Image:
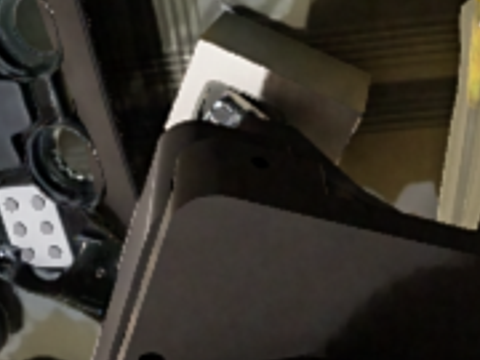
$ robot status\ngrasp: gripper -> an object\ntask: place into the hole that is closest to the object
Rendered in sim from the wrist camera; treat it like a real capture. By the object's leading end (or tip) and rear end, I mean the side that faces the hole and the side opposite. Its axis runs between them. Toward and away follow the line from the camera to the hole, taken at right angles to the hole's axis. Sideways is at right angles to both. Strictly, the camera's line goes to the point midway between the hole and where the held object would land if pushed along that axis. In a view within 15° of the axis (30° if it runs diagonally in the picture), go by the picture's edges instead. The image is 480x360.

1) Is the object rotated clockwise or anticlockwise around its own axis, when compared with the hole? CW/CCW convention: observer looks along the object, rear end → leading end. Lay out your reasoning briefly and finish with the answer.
Across its leading end, its midline runs from [216, 100] to [272, 142]
Matched to the hole, that would run from [212, 107] to [276, 136]
So it's rolled about 14° clockwise
Answer: Clockwise
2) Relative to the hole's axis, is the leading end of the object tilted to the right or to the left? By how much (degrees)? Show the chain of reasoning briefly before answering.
Leading end at [244, 121]
10 mm back along its center line: [235, 136]
If it were straight, that would be at [236, 136]
The difference has a component of 0.1 px to the left
At about 3.86 px/mm, that's 0.1 / 3.86 = 0.0 mm
Its rear end leans asin(0.0 / 10) = 0° that way
Answer: 0 degrees
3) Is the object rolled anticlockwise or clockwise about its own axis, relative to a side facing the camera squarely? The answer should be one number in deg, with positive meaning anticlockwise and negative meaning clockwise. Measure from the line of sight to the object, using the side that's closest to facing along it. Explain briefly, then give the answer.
Across its leading end, its midline runs from [216, 100] to [272, 142]
Square to the camera, that would run from [213, 104] to [274, 139]
So it's rolled about 9° clockwise
Answer: -9
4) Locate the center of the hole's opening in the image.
[238, 118]
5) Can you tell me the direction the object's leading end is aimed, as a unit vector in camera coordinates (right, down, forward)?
[0.20, -0.40, 0.89]
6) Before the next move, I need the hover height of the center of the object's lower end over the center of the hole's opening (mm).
0.4
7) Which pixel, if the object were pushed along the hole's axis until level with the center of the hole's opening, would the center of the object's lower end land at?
[244, 121]
